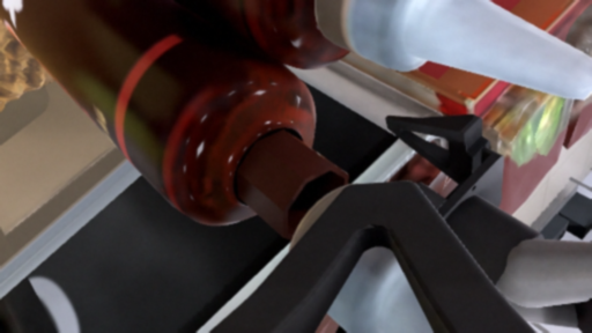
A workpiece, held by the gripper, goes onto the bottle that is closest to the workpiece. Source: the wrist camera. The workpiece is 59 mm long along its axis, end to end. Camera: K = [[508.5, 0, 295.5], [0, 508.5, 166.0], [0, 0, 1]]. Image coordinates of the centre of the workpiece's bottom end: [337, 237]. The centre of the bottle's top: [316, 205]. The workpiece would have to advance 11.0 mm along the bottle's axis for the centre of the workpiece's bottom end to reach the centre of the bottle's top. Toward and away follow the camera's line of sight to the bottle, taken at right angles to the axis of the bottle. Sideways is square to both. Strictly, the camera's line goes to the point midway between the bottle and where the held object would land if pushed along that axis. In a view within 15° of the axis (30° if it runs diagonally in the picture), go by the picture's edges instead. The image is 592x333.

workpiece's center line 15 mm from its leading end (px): [383, 275]
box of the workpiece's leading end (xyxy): [286, 182, 382, 289]
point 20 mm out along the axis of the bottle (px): [377, 254]
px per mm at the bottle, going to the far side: 2.2
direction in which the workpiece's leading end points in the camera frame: [-0.57, -0.42, 0.71]
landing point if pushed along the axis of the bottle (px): [305, 211]
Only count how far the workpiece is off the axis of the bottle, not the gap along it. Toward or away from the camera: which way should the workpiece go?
Away from the camera
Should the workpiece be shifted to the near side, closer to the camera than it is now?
No
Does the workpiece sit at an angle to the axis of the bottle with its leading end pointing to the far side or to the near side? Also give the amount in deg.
9 deg to the far side
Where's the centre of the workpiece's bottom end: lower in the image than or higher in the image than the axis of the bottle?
lower
